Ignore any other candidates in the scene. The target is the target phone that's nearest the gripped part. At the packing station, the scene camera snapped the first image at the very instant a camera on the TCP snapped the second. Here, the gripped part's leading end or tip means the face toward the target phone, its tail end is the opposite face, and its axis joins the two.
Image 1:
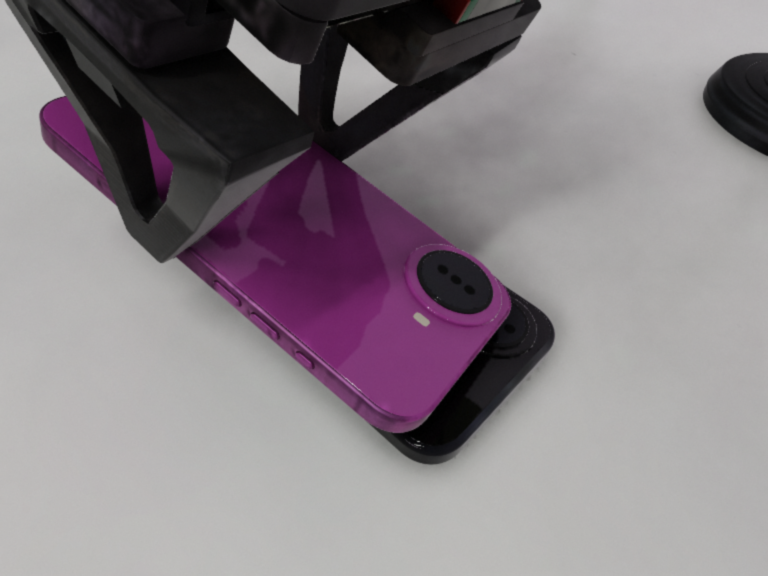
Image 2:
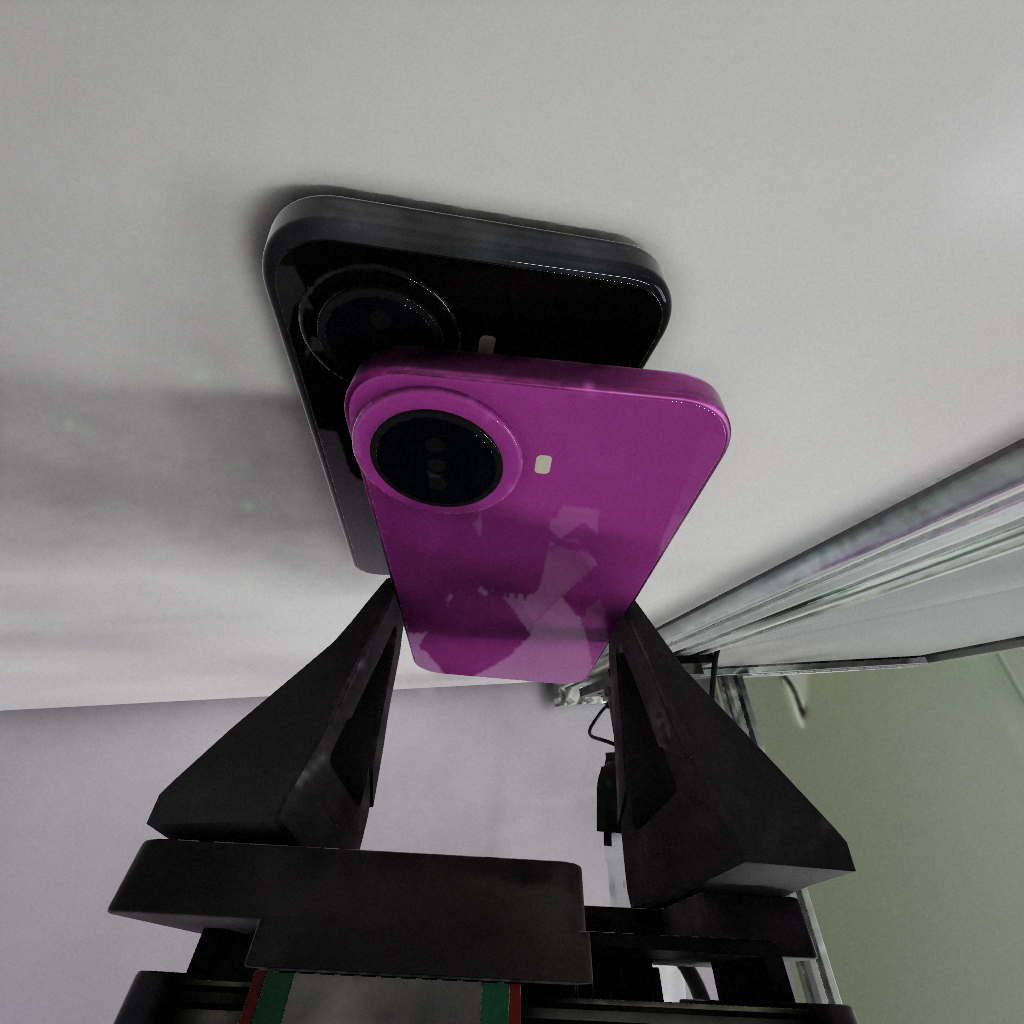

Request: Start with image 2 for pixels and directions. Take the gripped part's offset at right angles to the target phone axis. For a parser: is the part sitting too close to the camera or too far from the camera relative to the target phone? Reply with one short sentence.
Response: It is too far from the camera.
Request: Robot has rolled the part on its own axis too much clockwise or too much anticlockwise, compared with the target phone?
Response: anticlockwise
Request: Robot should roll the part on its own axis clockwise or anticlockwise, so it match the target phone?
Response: clockwise
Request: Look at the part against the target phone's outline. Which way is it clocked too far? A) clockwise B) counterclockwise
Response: B
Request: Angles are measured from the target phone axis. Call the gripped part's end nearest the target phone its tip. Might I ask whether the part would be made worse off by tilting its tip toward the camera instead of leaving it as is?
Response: No
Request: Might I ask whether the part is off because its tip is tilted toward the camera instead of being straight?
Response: No
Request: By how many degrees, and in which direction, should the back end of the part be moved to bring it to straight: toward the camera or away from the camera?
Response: 11.3°, away from the camera
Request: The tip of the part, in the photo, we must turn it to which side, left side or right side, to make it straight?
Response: left
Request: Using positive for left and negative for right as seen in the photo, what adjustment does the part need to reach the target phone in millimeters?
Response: +16.6 mm
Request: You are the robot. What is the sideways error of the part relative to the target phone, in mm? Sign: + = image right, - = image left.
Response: +16.6 mm
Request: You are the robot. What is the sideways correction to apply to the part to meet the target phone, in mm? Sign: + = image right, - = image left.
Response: -16.6 mm
